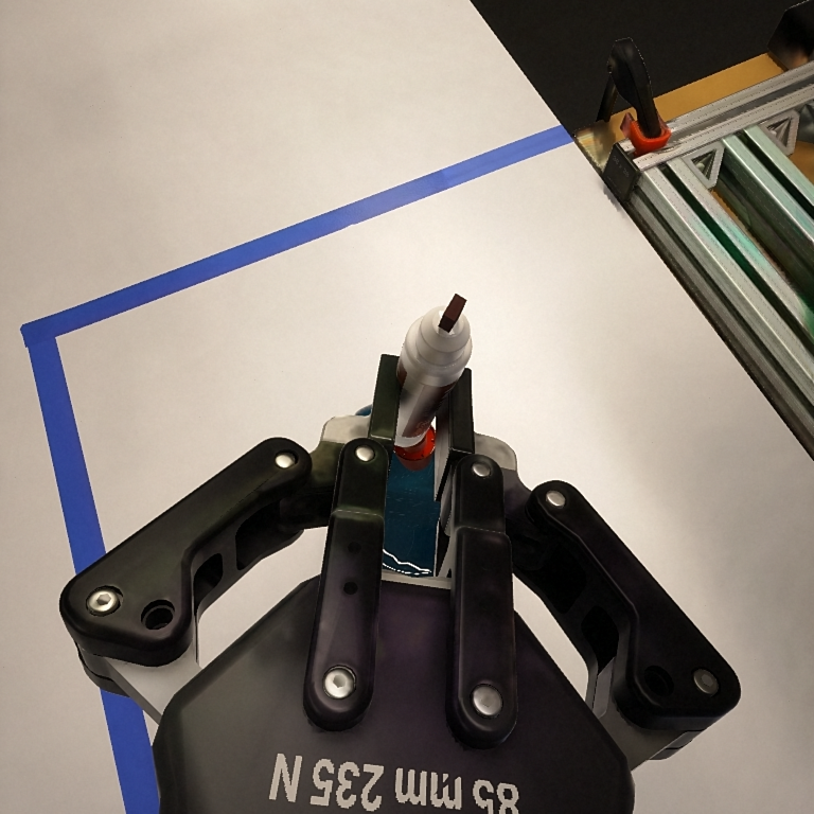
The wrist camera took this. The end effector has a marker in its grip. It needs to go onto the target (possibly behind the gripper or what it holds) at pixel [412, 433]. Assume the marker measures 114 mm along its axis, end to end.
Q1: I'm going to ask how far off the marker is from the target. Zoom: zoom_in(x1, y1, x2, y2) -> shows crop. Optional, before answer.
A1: zoom_in(350, 350, 460, 460)
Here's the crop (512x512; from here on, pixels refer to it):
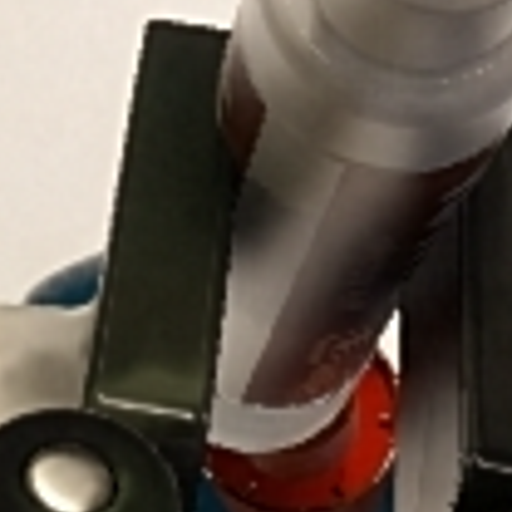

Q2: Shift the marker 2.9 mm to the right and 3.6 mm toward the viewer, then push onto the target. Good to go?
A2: No. Swing the marker's tail end 8° to the left and 9° away from the viewer, pivoting on its bottom. Then make that move, and guide it straight on.

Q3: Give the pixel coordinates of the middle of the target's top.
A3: [293, 390]

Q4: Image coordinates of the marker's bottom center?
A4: [253, 347]

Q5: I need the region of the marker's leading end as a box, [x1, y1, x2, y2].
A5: [146, 244, 358, 452]

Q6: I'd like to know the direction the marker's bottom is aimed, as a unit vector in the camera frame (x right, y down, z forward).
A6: [-0.10, 0.25, 0.96]

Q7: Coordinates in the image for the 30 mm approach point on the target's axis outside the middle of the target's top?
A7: [276, 255]

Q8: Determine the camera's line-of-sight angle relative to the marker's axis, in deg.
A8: 14

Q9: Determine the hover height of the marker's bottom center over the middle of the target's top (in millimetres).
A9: 2.1

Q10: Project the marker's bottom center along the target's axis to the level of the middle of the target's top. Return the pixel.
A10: [254, 356]
